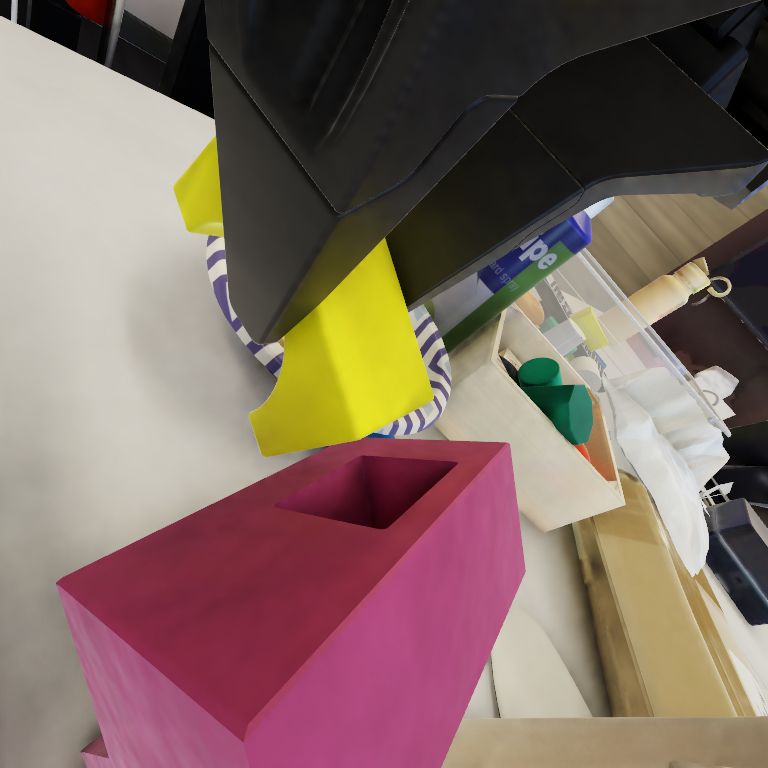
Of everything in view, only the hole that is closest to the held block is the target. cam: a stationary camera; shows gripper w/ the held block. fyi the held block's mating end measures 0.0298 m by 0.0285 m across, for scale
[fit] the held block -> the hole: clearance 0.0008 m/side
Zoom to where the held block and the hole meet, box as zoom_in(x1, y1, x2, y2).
zoom_in(200, 250, 520, 570)
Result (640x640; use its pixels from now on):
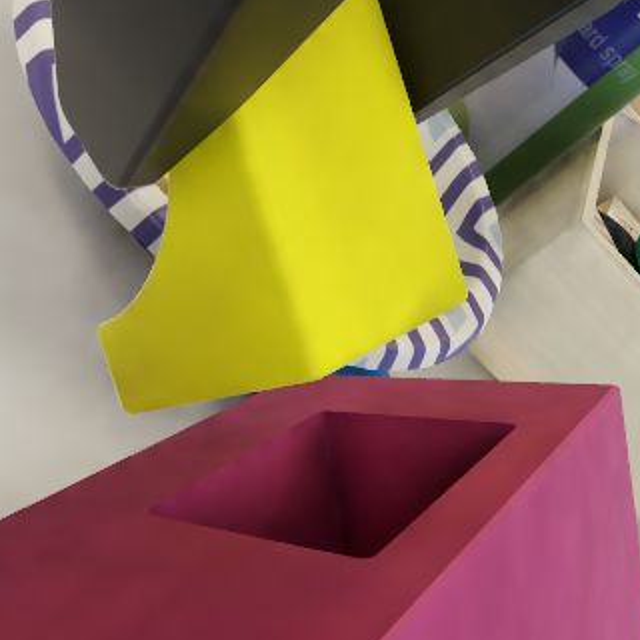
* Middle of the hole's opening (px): (339, 466)
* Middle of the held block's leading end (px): (305, 356)
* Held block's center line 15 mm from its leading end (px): (264, 227)
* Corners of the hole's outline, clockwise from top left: (142, 513), (321, 410), (519, 424), (369, 561)
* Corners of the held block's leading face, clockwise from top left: (121, 419), (297, 341), (473, 299), (318, 382)
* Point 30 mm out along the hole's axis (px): (292, 201)
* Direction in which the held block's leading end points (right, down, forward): [0.30, 0.95, 0.03]
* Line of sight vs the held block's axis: 83.2°
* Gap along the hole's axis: 12.8 mm
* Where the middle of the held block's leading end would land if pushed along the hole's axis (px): (325, 465)
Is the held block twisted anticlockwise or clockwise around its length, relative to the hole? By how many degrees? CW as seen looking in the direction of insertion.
0.8° anticlockwise
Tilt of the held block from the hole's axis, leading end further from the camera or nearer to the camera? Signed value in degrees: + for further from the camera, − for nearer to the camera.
-6.5
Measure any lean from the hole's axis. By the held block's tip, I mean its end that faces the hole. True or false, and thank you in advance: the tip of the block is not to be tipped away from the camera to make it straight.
False
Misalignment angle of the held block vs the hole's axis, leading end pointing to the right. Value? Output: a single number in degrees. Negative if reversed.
7.5
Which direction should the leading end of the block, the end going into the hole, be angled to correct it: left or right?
left
